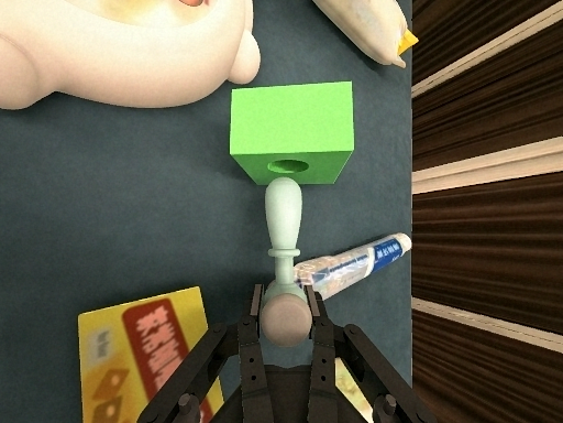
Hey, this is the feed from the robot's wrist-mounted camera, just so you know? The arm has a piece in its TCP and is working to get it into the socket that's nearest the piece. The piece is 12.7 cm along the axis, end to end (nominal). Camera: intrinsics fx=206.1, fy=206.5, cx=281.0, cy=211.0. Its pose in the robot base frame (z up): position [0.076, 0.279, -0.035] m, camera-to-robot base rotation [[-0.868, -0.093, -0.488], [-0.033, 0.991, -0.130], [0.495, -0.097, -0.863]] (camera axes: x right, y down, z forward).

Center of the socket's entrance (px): (288, 167)
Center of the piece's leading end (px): (283, 177)
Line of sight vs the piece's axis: 72.6 deg
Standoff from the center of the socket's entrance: 2.2 mm
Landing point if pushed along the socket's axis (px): (283, 175)
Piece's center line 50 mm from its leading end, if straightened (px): (283, 233)

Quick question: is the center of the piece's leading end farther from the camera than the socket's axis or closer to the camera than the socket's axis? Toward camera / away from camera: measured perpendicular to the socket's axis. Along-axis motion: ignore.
Farther

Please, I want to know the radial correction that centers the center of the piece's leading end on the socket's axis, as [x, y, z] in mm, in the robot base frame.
[7.9, 0.2, 21.1]

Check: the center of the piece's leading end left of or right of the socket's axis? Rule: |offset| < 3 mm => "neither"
Left

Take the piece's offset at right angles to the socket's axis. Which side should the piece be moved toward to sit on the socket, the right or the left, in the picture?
right

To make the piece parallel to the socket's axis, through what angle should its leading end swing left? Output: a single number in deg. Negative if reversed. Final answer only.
-0.7

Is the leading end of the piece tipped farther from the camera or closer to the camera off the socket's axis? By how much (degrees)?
Farther, 1.4 deg

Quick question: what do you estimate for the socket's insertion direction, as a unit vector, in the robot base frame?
[0.03, -1.00, 0.00]

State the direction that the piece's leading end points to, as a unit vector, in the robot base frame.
[0.03, -1.00, -0.03]

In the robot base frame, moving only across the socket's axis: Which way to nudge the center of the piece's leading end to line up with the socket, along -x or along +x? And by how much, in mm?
+x, 7.9 mm
